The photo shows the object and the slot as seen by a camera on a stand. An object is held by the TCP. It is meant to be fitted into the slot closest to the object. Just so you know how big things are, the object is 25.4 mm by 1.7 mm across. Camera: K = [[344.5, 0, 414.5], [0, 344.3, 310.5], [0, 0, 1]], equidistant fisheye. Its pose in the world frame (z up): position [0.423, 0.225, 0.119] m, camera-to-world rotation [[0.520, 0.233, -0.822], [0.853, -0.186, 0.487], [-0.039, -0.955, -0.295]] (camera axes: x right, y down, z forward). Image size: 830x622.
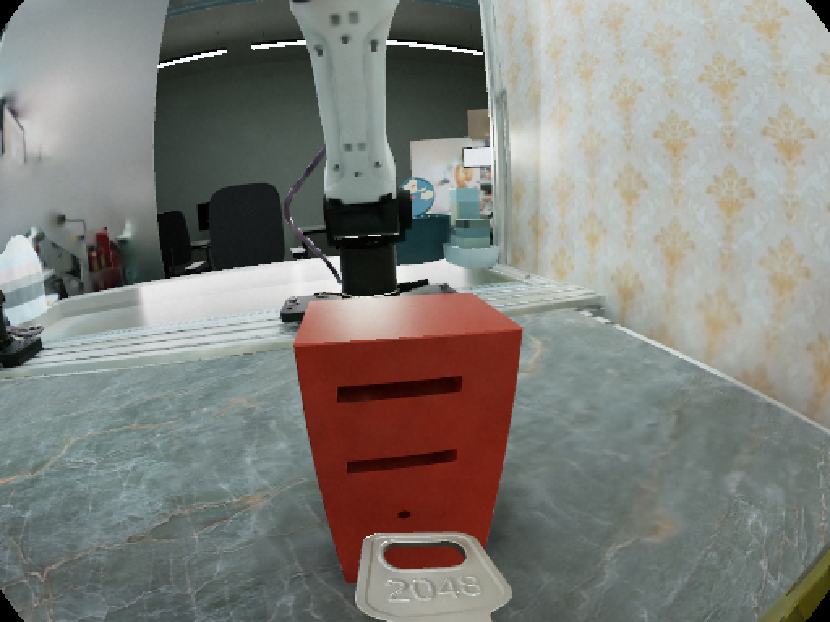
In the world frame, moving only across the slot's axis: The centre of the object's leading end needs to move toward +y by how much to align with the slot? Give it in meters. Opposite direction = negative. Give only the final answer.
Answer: +0.001
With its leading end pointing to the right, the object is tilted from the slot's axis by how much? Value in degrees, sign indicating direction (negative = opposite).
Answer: +0.5
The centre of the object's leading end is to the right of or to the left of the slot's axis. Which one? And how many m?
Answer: 0.000 m
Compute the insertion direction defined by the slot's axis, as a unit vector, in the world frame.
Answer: [-0.94, 0.35, 0.00]
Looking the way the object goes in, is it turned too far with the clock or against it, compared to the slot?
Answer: With it
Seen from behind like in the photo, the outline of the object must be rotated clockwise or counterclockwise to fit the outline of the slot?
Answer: counterclockwise
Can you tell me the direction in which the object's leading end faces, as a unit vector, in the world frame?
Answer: [-0.93, 0.36, -0.08]
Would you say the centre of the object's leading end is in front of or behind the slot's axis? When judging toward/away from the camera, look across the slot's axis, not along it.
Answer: in front
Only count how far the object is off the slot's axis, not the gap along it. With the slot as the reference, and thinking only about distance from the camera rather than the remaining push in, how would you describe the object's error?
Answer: Closer to the camera than the target
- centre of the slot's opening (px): (402, 462)
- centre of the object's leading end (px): (419, 535)
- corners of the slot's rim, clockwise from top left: (344, 461), (457, 448), (456, 460), (346, 473)
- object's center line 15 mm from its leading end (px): (437, 600)
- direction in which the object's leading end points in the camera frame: [-0.17, -0.21, 0.96]
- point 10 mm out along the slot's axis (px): (409, 490)
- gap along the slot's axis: 0.025 m
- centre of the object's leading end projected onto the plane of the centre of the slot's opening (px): (398, 453)
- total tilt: 4.7°
